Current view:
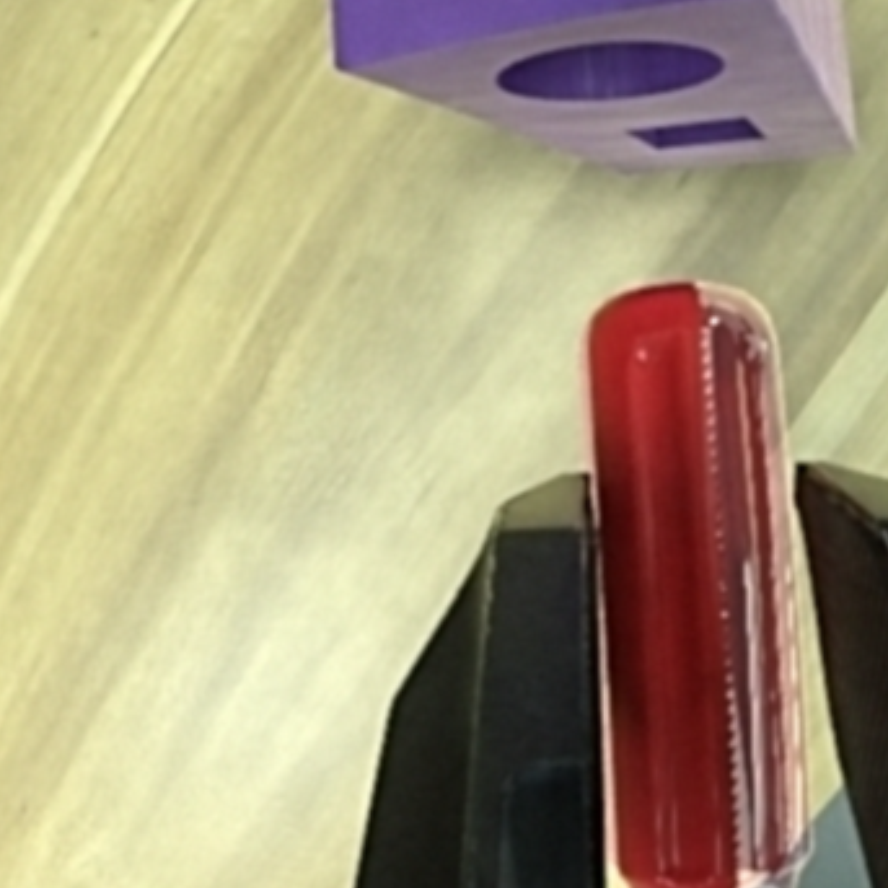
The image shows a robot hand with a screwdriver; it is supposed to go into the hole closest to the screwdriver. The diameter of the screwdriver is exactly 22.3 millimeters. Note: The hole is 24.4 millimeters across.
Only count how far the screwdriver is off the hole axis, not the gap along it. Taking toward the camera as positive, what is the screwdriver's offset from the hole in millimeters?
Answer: -7.9 mm
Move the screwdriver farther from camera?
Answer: No
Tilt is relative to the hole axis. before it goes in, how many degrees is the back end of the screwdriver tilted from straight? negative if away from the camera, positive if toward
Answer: +17.1°
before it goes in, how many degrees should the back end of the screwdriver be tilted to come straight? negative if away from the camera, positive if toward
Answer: -17.1°
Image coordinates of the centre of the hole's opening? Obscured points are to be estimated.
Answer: [610, 74]
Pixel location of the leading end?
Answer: [673, 300]
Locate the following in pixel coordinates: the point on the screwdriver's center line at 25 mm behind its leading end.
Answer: [690, 521]
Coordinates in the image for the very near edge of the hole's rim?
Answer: [604, 42]
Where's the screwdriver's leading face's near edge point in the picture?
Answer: [672, 272]
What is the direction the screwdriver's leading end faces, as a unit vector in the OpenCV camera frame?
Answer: [-0.06, -0.99, 0.12]
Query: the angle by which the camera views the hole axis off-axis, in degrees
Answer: 75.1
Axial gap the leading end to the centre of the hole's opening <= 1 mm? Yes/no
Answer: no
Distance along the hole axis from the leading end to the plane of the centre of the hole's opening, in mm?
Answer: 24.7 mm
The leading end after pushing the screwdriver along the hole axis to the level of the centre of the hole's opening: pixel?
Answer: [656, 88]
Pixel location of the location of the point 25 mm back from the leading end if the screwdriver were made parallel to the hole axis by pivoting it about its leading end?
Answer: [686, 517]
